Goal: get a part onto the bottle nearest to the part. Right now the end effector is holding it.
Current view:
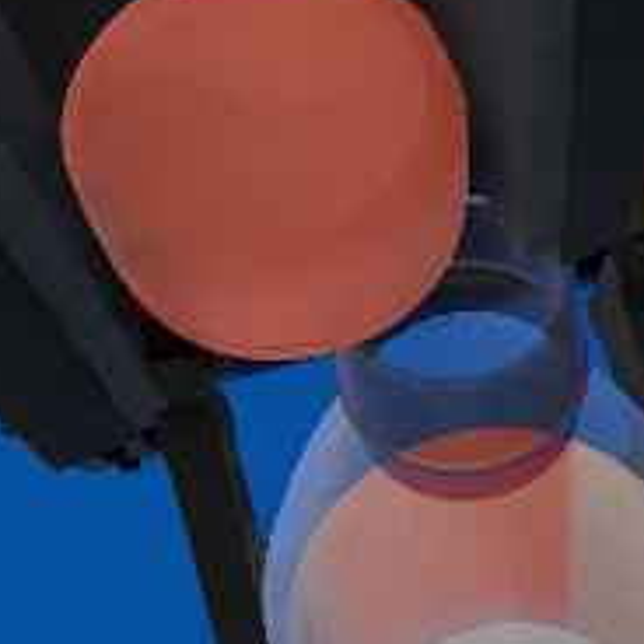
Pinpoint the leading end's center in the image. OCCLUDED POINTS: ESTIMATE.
(289, 203)

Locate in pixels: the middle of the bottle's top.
(453, 287)

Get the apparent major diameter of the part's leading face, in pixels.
357 px

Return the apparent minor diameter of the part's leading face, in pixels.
301 px

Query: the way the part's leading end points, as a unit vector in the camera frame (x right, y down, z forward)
[-0.03, 0.43, 0.90]

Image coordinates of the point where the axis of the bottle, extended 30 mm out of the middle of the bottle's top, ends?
(422, 70)

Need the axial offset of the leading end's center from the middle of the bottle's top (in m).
0.0244 m

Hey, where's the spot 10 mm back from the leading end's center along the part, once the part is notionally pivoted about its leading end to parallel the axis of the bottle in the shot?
(265, 118)

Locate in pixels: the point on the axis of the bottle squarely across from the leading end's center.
(429, 118)

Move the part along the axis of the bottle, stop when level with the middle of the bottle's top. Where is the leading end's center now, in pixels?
(336, 365)

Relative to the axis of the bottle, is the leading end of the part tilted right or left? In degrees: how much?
Left, 1 degree

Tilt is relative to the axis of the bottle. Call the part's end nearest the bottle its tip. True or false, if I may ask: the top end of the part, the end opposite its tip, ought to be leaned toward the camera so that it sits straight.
False

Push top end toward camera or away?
away

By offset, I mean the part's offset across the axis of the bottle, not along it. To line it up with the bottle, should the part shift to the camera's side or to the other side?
the other side

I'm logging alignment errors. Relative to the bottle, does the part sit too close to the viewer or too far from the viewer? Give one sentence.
It sits too close to the viewer.
